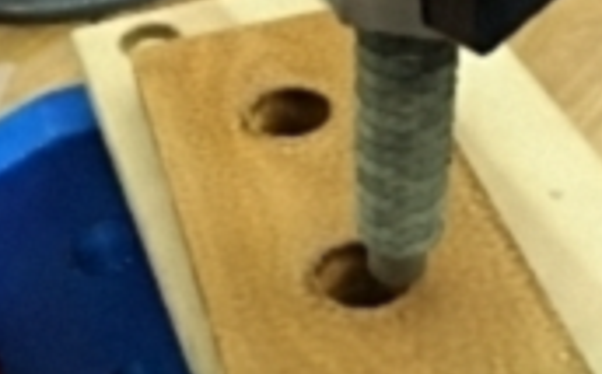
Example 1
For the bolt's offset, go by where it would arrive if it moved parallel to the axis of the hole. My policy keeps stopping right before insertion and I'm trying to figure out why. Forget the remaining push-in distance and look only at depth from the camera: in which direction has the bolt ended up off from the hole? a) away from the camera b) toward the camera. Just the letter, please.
b
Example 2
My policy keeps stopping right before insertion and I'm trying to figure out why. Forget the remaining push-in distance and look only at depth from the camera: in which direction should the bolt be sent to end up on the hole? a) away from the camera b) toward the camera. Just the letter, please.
a
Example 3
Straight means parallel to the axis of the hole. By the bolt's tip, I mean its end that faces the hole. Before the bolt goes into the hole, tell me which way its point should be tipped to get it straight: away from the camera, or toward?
Toward
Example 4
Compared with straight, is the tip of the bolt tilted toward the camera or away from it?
The tip is tilted 2° away from the camera.
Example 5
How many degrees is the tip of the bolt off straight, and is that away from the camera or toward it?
2°, away from the camera
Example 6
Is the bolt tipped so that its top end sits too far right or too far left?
right
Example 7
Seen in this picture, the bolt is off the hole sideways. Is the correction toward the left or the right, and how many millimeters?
Toward the left, 4.3 mm
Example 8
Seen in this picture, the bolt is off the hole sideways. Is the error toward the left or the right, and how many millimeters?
Toward the right, 4.3 mm
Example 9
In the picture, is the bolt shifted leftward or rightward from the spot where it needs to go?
It's shifted rightward.
